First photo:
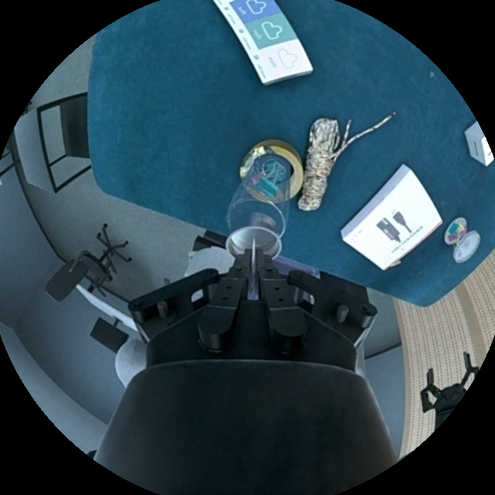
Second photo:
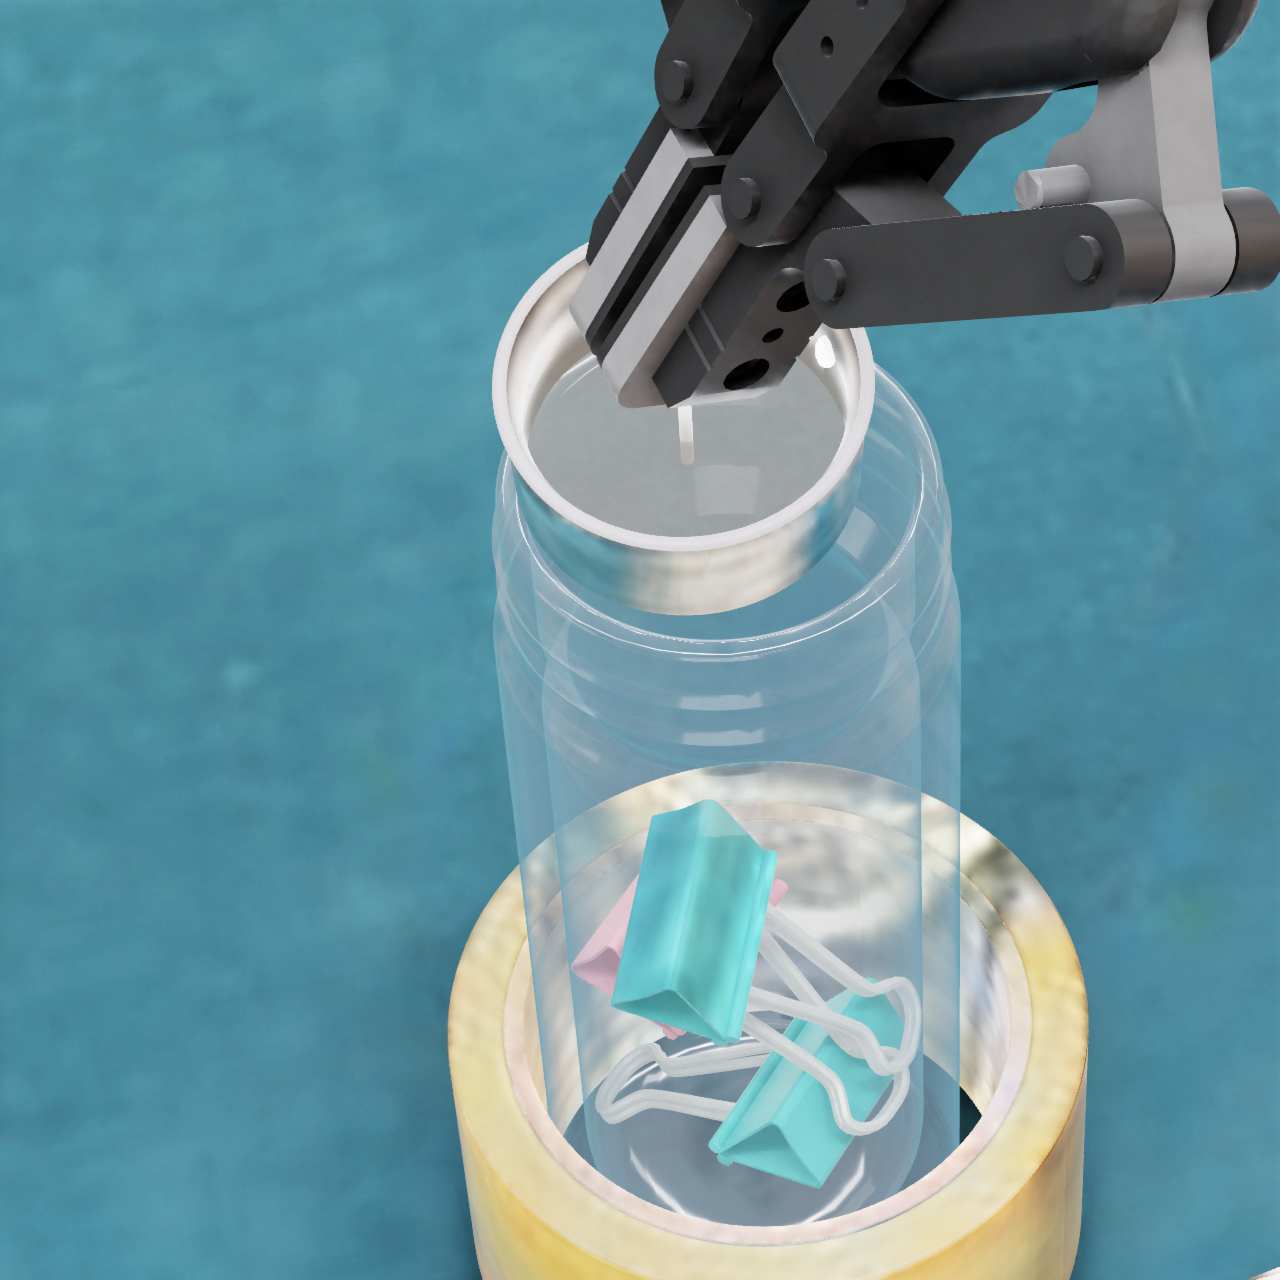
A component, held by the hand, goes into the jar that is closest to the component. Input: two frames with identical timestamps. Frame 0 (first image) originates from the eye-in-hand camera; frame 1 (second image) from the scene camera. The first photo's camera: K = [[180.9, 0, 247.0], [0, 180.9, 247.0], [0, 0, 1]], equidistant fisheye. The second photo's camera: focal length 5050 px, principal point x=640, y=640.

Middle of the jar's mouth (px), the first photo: x=255, y=224
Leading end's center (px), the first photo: x=253, y=231
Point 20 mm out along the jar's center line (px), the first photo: x=251, y=237
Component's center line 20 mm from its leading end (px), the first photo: x=253, y=246
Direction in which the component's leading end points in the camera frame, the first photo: [0.04, -0.74, 0.67]
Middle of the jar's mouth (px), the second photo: x=718, y=481
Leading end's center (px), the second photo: x=687, y=461
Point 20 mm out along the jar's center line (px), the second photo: x=713, y=385
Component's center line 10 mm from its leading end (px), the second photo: x=685, y=424
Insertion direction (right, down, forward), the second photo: [0.05, 0.61, 0.79]
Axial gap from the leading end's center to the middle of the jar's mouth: 6 mm
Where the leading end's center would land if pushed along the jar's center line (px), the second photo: x=689, y=491
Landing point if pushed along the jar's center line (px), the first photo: x=255, y=227
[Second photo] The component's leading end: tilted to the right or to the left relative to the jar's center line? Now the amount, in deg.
0°
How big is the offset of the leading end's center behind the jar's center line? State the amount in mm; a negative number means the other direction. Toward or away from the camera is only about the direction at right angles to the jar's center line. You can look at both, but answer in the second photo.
-1
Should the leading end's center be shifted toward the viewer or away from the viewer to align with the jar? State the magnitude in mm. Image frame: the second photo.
1 mm away
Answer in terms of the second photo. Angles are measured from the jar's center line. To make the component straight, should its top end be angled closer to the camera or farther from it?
It should be angled farther from the camera.
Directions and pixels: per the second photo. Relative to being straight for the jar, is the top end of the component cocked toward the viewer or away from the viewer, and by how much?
Toward the viewer, 11°
